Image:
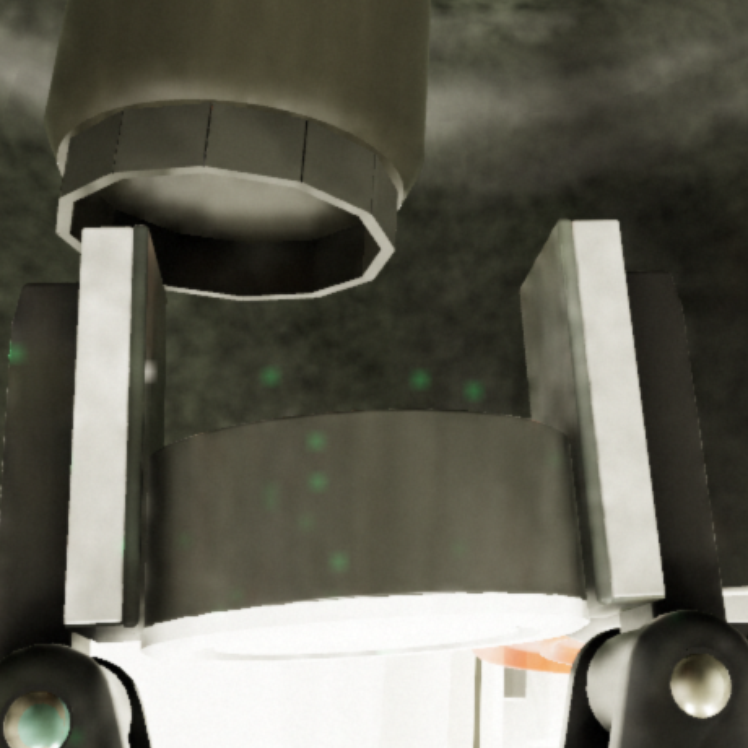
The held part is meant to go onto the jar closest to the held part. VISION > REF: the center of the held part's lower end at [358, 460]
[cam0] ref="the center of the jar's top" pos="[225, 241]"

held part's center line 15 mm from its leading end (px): [366, 622]
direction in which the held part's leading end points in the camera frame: [-0.07, -0.92, 0.40]
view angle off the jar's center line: 68 degrees
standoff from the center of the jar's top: 22.7 mm
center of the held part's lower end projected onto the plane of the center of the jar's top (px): [372, 245]
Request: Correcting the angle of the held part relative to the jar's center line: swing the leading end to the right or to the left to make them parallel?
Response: right
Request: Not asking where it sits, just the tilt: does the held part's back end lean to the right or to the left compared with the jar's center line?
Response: right
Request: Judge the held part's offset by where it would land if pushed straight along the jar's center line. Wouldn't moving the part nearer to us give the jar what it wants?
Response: No
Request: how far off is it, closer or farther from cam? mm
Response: closer, 2.4 mm
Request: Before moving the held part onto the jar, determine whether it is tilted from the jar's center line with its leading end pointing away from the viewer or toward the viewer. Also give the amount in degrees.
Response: toward, 1 degree
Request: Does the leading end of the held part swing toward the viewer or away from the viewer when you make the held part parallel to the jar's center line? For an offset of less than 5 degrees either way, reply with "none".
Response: none
